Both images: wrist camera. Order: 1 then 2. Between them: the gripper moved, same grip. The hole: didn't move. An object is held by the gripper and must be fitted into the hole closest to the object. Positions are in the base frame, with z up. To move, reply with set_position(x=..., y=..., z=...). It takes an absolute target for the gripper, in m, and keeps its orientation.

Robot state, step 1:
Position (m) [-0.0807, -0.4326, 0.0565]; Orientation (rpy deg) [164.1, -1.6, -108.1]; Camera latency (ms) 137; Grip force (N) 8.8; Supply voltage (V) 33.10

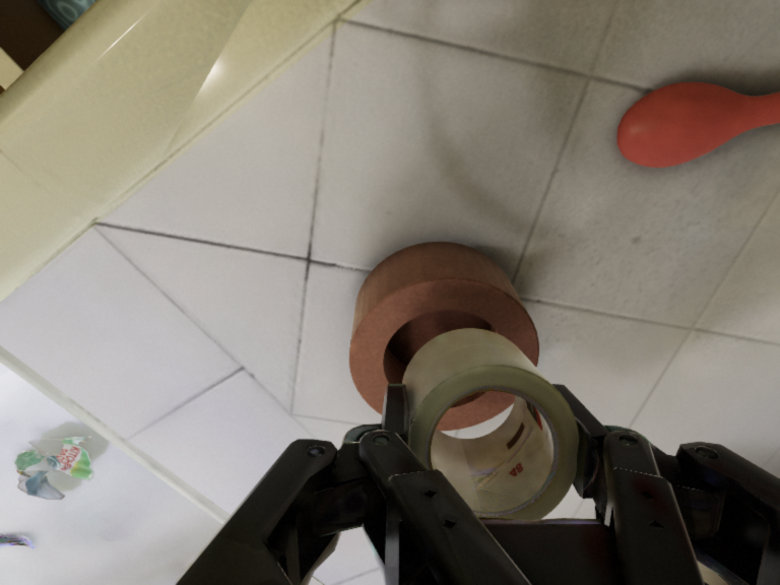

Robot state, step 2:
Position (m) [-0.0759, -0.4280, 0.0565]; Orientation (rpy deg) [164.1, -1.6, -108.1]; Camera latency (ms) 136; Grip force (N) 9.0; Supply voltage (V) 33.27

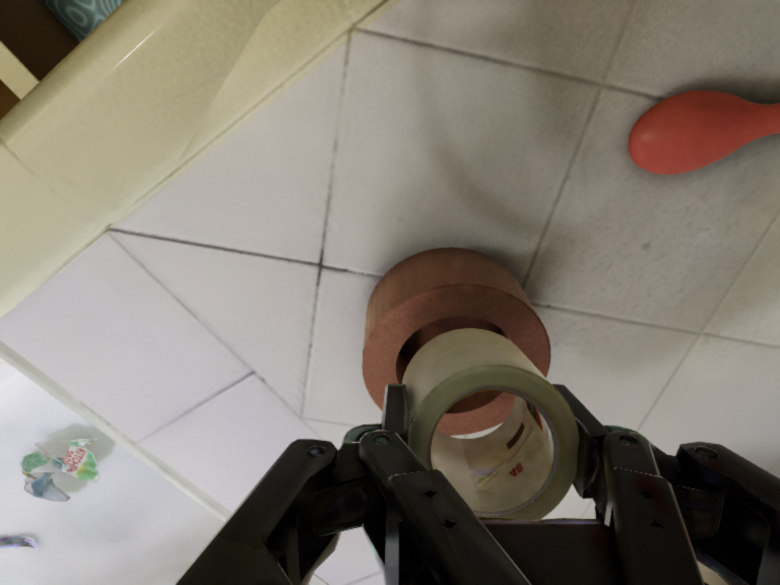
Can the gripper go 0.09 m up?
set_position(x=-0.0759, y=-0.4280, z=0.1465)
